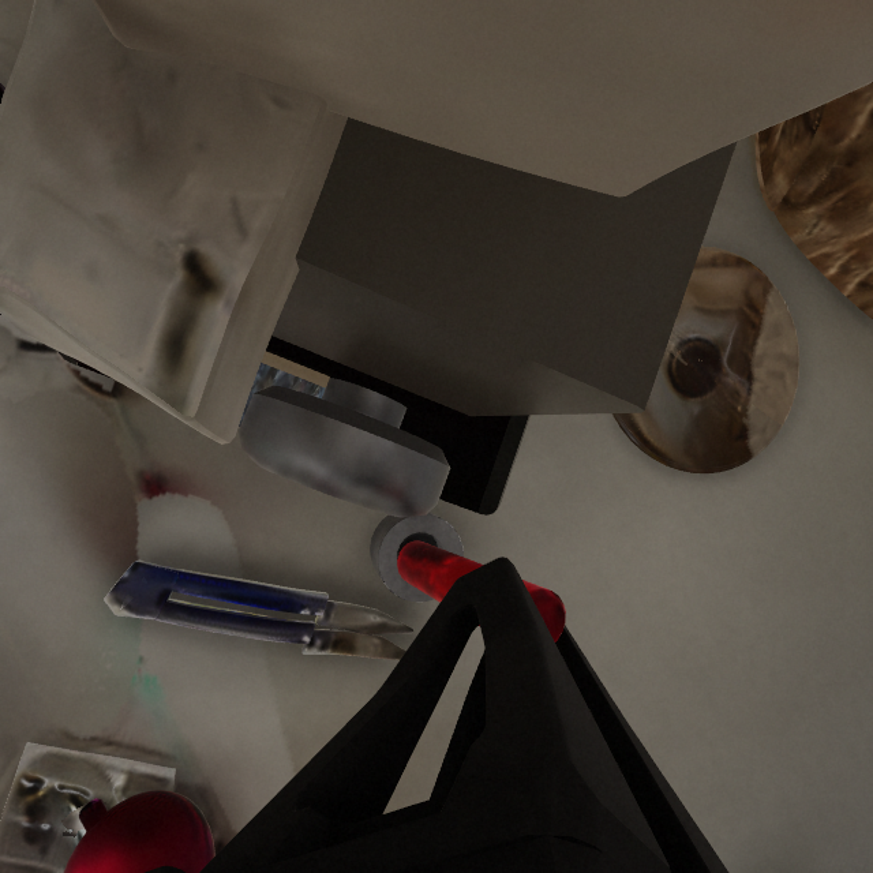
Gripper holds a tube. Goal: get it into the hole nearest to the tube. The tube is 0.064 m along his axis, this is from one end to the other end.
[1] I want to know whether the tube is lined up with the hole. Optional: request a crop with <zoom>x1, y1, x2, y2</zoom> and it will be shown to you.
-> <zoom>330, 440, 500, 610</zoom>
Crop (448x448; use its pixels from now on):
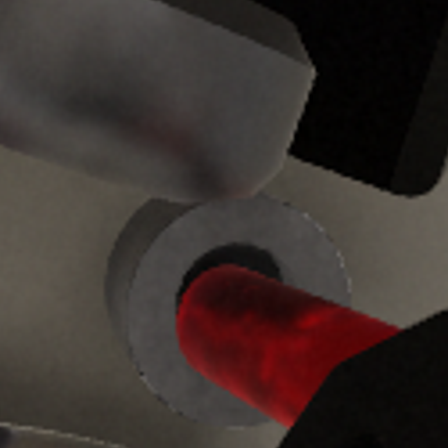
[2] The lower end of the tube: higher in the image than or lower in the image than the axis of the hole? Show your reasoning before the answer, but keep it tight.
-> Leading end at (225, 322), hole at (240, 311)
Gap along the axis ≈ 29.9 mm
Pushed straight in, it lands at (180, 278)
Its miss has a component of 35.9 px toward the top of the picture
Scale that way ≈ 7.66 px/mm
Offset = 35.9 / 7.66 = 4.7 mm
Answer: Higher
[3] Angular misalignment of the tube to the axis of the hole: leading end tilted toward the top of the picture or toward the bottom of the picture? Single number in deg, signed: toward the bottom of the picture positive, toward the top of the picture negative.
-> 1
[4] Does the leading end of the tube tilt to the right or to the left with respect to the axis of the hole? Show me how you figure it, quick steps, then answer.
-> Leading end at (225, 322)
20 mm back along its center line: (299, 355)
If it were straight, that would be at (264, 361)
The difference has a component of 35.7 px to the right
At about 9.56 px/mm, that's 35.7 / 9.56 = 3.7 mm
Its rear end leans asin(3.7 / 20) = 11° that way, so its leading end points to the left
Answer: Left
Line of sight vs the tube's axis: 24°
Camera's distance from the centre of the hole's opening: 22.2 cm
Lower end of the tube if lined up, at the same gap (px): (294, 361)
